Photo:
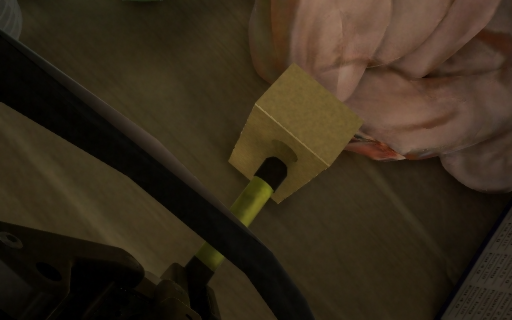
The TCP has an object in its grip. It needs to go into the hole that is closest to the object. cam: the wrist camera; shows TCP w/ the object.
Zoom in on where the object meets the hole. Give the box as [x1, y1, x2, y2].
[220, 120, 320, 220]
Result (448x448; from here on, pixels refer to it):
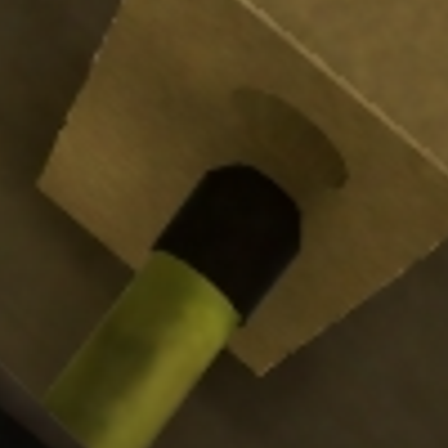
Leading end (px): [269, 190]
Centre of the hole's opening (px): [290, 136]
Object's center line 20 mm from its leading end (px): [154, 328]
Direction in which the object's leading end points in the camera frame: [0.63, -0.73, 0.26]
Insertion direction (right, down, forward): [0.62, -0.71, 0.35]
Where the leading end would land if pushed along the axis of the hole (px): [287, 169]
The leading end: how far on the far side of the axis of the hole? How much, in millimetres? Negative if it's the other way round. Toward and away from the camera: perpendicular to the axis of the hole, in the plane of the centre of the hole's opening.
+7
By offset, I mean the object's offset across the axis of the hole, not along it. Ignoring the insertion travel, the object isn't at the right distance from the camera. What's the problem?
It's too far from the camera.
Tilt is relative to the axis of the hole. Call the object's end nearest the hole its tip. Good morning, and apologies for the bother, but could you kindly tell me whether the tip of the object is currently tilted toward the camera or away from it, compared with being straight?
Toward
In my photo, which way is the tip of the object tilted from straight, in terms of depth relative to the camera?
Toward the camera
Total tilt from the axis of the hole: 5°
